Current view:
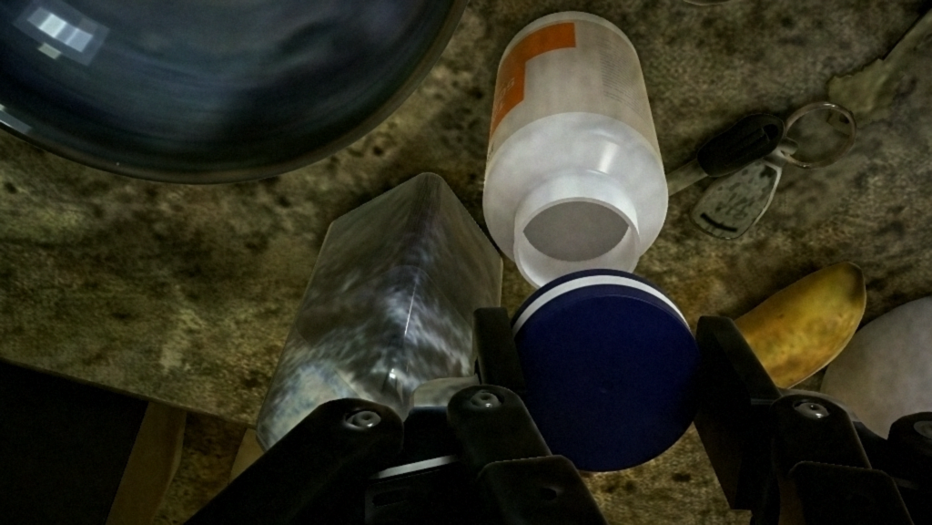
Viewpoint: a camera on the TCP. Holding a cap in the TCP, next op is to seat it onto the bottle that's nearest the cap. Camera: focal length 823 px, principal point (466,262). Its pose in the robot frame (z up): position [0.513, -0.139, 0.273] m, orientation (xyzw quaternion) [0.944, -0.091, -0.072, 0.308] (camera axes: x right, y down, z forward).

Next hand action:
Swing the cap's back end 7 degrees to the left and 17 degrees further from the camera, pivoting on its leading end. Move the cap 2.9 mm to the left. Then slide it straight on.
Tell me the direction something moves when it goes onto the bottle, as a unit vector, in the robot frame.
[0.00, 0.00, -1.00]
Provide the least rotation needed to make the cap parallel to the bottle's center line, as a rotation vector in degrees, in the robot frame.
[17, -8, 0]
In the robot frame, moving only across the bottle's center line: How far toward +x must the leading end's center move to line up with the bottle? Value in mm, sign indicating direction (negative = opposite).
-3.0
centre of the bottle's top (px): (576,250)
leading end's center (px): (595,357)
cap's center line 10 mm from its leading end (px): (603,379)
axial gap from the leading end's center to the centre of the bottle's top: 40.0 mm
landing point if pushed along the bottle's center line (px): (588,247)
